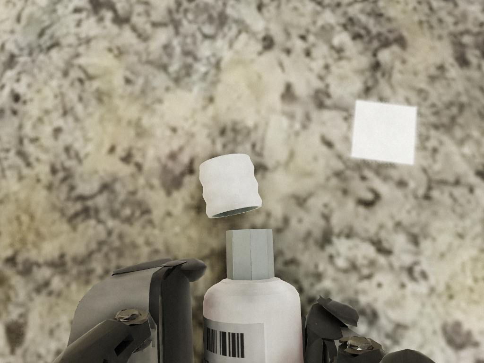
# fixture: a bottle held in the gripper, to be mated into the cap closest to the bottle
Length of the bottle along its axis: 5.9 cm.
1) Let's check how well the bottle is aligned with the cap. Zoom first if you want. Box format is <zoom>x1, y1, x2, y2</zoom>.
<zoom>140, 143, 360, 363</zoom>
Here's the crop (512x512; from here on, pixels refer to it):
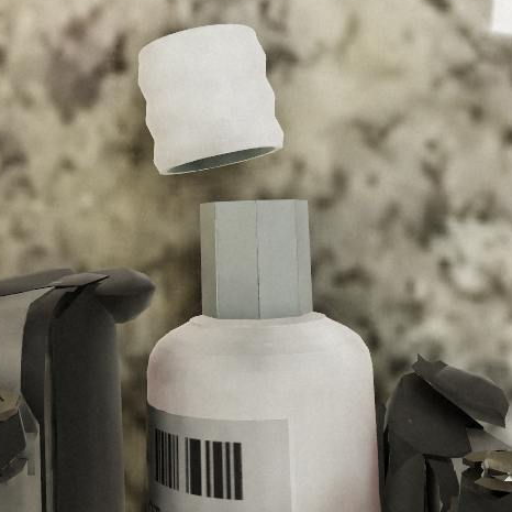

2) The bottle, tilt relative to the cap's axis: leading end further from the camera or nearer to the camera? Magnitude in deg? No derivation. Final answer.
Nearer, 1 degree

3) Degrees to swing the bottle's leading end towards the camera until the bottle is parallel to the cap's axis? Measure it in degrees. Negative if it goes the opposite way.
-1

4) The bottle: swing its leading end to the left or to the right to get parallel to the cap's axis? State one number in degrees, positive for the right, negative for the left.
-10

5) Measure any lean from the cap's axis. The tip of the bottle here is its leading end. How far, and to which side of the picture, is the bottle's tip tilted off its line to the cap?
10° to the right

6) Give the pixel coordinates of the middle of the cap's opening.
(221, 160)

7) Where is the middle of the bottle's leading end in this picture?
(253, 202)

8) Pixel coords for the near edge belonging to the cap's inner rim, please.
(219, 154)

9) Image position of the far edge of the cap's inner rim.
(223, 165)

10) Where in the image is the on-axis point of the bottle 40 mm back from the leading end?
(263, 489)

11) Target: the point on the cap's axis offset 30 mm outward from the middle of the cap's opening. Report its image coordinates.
(262, 356)

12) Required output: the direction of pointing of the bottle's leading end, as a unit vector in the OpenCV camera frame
[-0.03, -0.98, 0.18]

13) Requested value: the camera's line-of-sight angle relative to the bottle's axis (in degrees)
88 degrees

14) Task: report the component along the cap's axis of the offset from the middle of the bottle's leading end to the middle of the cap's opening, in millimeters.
8 mm

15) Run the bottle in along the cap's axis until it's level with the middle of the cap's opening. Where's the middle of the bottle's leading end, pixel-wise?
(243, 152)
